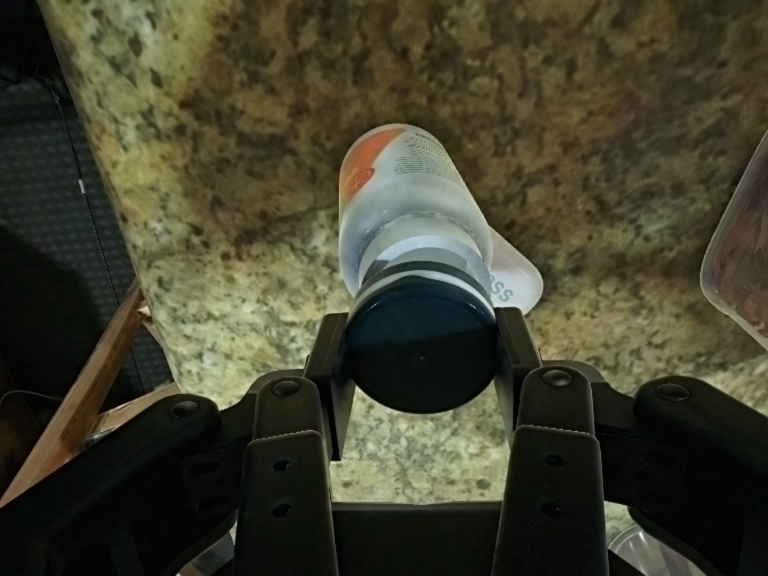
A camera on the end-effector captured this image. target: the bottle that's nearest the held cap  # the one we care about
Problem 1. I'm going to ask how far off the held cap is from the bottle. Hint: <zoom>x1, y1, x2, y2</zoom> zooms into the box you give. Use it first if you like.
<zoom>260, 170, 540, 450</zoom>
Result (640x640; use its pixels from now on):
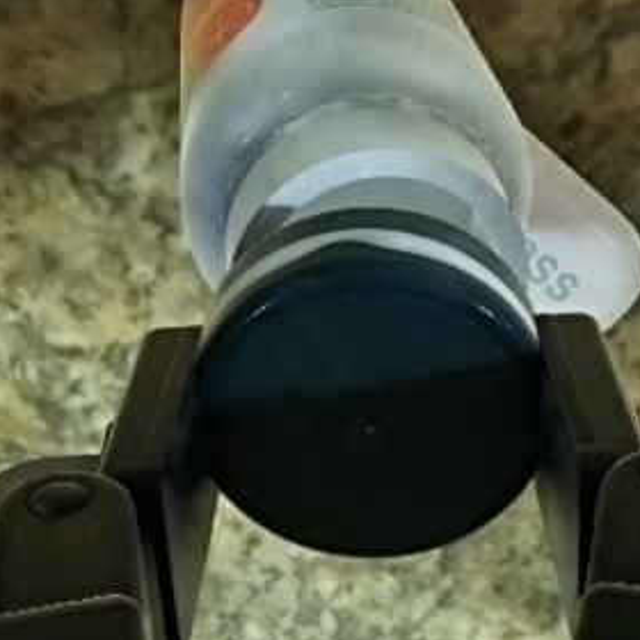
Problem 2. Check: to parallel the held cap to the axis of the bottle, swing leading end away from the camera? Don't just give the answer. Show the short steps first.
If it were straight, the held cap would be seen about 35° from end-on
It's seen about 34° from end-on
Its back end leans 35 - 34 = 1° toward the camera, so its leading end points away from the camera
Final answer: no
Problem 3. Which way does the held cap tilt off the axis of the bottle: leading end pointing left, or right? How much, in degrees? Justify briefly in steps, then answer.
Leading end at [369, 355]
10 mm back along its center line: [369, 404]
If it were straight, that would be at [379, 405]
The difference has a component of 9.6 px left
At about 8.85 px/mm, that's 9.6 / 8.85 = 1.1 mm
Its back end leans asin(1.1 / 10) = 6° that way, so its leading end points right
Final answer: right, 6°
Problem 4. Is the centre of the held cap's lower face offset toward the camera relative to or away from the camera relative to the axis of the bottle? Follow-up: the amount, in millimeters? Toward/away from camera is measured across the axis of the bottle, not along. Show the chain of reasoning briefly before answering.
Leading end at [369, 355], bottle at [379, 287]
Gap along the axis ≈ 10.8 mm
Pushed straight on, it lands at [359, 307]
Its miss has a component of 15.2 px away from the camera
Scale that way ≈ 6.67 px/mm
Offset = 15.2 / 6.67 = 2.3 mm
Final answer: away, 2.3 mm
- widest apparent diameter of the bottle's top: 302 px
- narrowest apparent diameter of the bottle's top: 255 px
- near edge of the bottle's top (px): [350, 152]
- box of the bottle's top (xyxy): [229, 150, 528, 409]
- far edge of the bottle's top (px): [405, 407]
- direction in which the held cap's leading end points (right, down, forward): [0.06, -0.50, 0.87]
